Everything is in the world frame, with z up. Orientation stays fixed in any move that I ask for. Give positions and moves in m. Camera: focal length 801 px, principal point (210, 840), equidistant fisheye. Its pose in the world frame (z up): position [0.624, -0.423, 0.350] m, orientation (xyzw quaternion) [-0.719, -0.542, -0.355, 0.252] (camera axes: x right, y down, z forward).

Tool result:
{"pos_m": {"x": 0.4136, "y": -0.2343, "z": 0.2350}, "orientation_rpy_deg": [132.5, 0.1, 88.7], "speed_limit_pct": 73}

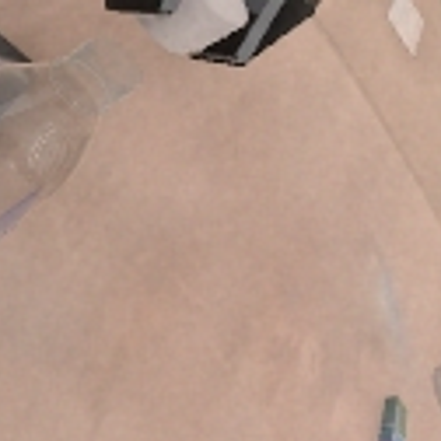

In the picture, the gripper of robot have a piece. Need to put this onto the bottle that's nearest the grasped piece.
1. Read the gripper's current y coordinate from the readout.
-0.2343 m

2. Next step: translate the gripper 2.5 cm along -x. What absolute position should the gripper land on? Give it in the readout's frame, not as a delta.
{"x": 0.3886, "y": -0.2343, "z": 0.2350}
